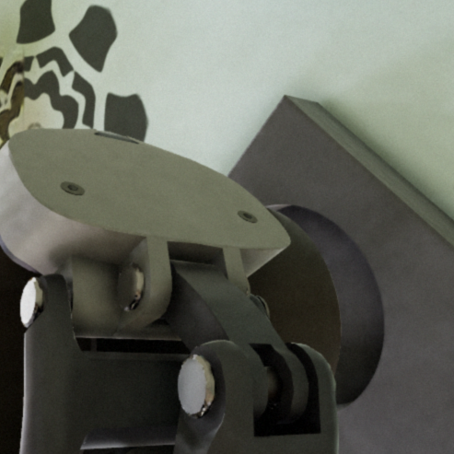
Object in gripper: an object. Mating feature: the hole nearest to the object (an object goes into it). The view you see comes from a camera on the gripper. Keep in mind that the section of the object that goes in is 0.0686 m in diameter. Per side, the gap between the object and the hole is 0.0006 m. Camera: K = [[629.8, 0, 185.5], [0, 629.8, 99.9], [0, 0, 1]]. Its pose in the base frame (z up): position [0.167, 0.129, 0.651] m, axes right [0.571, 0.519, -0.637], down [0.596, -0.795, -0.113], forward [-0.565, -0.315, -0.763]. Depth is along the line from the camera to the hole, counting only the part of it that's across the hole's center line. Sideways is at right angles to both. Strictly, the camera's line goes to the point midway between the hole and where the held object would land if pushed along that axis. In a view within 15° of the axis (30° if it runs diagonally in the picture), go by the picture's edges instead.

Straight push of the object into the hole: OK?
No. Swing the object's tail end 6° toward the bottom of the picture and 10° toward the viewer, pivoting on its leading end. Shift the object 0.6 mm toward the bottom of the picture and 5.8 mm away from the viewer. Then guide it straight in.
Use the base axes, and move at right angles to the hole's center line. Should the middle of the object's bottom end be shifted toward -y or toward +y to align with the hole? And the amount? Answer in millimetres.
-y, 5.4 mm
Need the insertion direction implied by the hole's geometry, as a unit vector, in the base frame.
[0.00, 0.00, -1.00]
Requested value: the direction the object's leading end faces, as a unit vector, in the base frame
[0.17, 0.10, -0.98]
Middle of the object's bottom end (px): (259, 312)
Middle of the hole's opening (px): (285, 307)
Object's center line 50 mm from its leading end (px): (123, 327)
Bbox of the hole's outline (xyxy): [204, 204, 384, 418]
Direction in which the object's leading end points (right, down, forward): [0.77, 0.13, 0.62]
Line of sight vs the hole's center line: 32°
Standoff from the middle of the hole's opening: 24.4 mm
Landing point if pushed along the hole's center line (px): (298, 302)
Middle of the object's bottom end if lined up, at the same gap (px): (244, 318)
